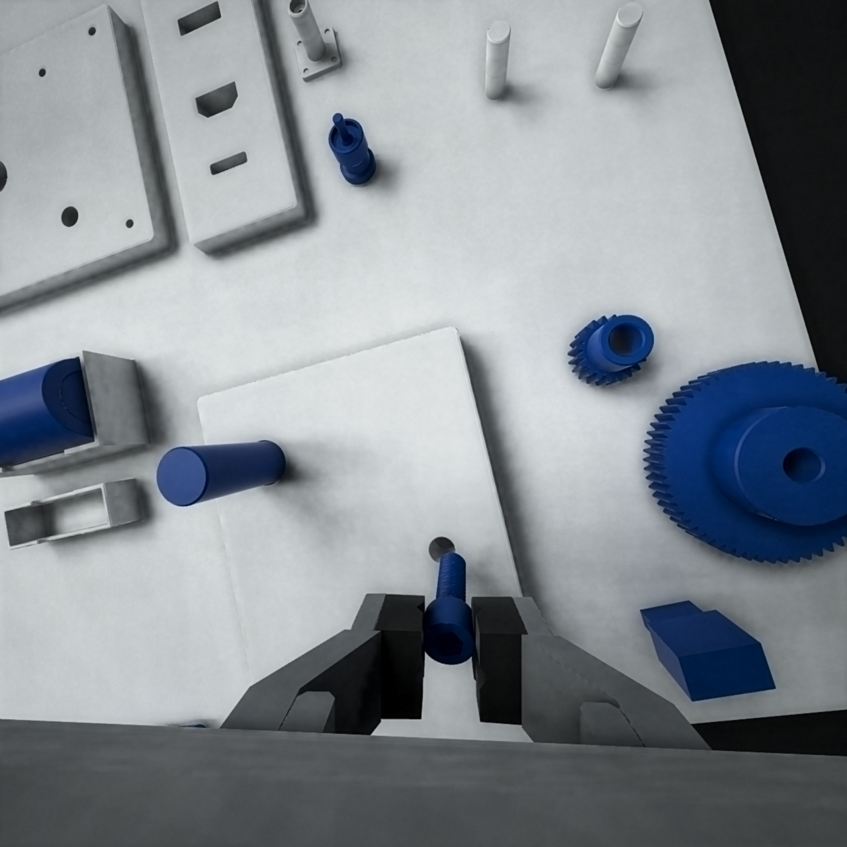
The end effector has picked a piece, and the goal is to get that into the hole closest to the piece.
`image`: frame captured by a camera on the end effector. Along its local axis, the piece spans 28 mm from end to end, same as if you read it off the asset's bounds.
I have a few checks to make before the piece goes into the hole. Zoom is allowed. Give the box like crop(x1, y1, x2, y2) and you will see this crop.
crop(370, 520, 540, 690)
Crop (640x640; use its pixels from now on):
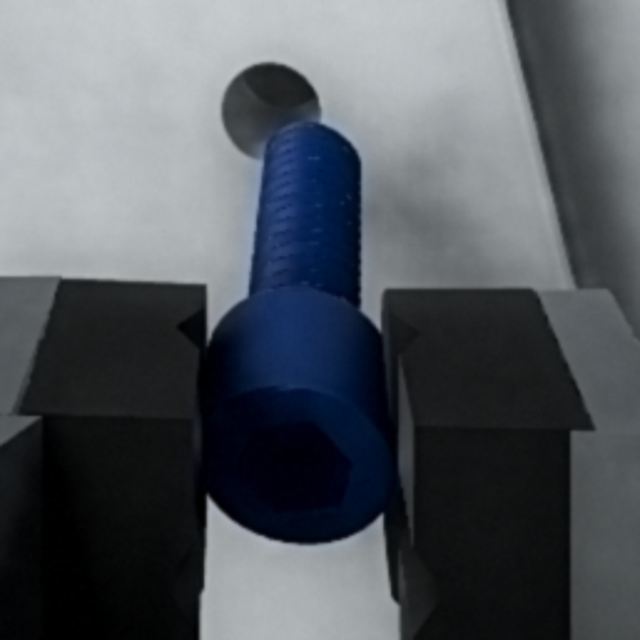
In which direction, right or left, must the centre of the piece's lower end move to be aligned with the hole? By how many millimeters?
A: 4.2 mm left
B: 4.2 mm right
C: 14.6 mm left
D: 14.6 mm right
A
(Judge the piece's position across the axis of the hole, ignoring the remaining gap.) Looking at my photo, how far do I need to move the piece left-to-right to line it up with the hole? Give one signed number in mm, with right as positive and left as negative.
-4.2 mm
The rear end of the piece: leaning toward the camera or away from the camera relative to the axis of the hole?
Away
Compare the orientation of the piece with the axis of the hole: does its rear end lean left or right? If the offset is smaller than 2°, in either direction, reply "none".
Right
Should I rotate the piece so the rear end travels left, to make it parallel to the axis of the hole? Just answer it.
Yes
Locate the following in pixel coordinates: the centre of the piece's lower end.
(312, 160)
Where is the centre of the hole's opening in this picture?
(271, 114)
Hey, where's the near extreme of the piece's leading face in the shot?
(321, 119)
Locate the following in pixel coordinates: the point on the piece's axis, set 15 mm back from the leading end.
(303, 300)
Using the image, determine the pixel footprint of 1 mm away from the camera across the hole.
10.9
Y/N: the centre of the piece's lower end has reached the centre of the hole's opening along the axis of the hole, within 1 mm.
No
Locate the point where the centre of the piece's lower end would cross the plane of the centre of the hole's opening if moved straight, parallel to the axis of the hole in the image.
(318, 119)
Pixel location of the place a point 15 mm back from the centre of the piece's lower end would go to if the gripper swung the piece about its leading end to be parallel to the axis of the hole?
(299, 246)
